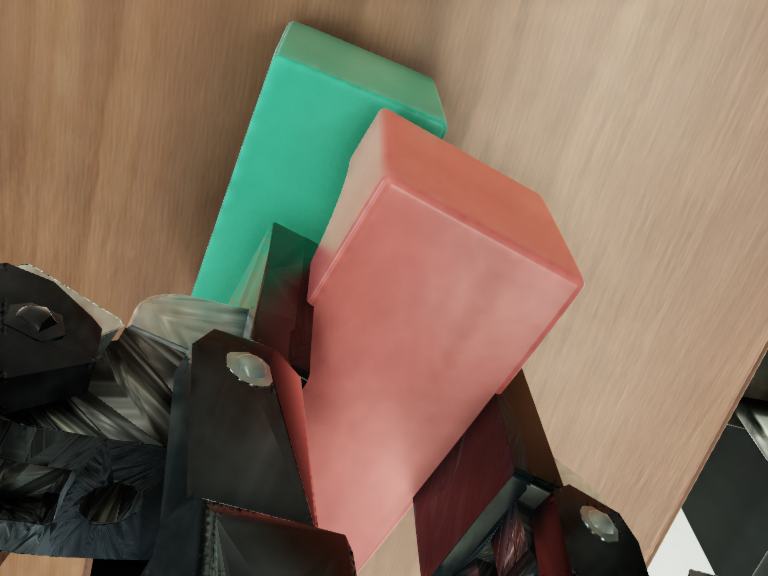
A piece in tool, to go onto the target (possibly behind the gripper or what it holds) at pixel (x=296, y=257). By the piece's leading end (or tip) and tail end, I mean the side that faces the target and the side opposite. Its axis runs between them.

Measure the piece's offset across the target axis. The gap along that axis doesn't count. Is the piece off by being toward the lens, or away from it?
Away from the lens, 5.7 mm.
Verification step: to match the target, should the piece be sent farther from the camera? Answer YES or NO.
NO
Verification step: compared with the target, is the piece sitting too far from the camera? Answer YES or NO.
YES
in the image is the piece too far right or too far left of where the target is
too far right
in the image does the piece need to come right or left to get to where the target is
left
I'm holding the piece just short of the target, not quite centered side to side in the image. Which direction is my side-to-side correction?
Leftward.
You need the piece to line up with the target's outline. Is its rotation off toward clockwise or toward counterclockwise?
It's off toward clockwise.
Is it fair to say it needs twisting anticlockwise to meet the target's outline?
Yes
